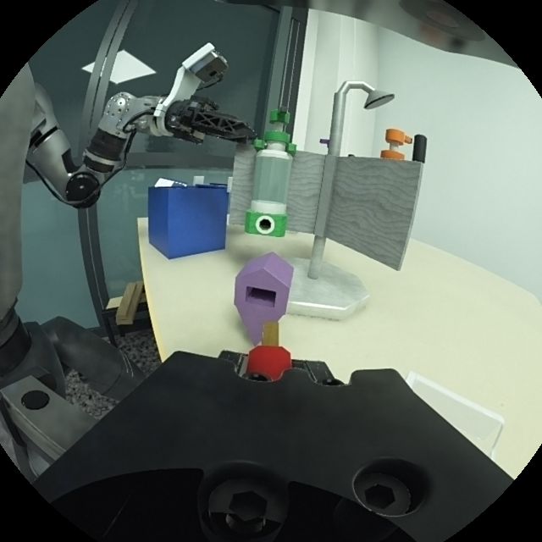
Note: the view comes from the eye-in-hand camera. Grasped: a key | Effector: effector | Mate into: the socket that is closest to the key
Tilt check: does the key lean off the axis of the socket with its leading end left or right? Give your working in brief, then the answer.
Leading end at (271, 322)
30 mm back along its center line: (269, 353)
If it were straight, that would be at (261, 355)
The difference has a component of 7.0 px right
At about 1.99 px/mm, that's 7.0 / 1.99 = 3.5 mm
Its back end leans asin(3.5 / 30) = 7° that way, so its leading end points left
So: Left
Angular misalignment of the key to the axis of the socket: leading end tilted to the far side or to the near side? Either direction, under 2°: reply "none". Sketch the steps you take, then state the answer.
If it were straight, the key would be seen about 36° from end-on
It's seen about 32° from end-on
Its back end leans 36 - 32 = 4° to the near side, so its leading end points to the far side
So: Far side
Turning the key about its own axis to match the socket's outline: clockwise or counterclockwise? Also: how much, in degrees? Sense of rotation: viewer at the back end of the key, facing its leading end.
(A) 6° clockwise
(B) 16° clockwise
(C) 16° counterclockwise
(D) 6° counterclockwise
A
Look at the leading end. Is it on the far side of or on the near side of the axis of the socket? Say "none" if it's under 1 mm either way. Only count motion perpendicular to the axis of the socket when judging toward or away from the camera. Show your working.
Leading end at (271, 322), socket at (260, 297)
Gap along the axis ≈ 33.5 mm
Pushed straight in, it lands at (279, 297)
Its miss has a component of 6.3 px to the near side
Scale that way ≈ 1.15 px/mm
Offset = 6.3 / 1.15 = 5.5 mm
So: Near side
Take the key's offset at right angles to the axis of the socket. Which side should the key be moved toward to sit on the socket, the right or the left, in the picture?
left
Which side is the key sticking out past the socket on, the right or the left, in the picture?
right
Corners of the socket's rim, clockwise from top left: (246, 285), (276, 291), (274, 307), (245, 302)
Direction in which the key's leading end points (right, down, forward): [0.03, -0.32, 0.95]
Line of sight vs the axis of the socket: 31°
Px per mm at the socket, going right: 1.3
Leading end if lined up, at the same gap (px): (249, 321)
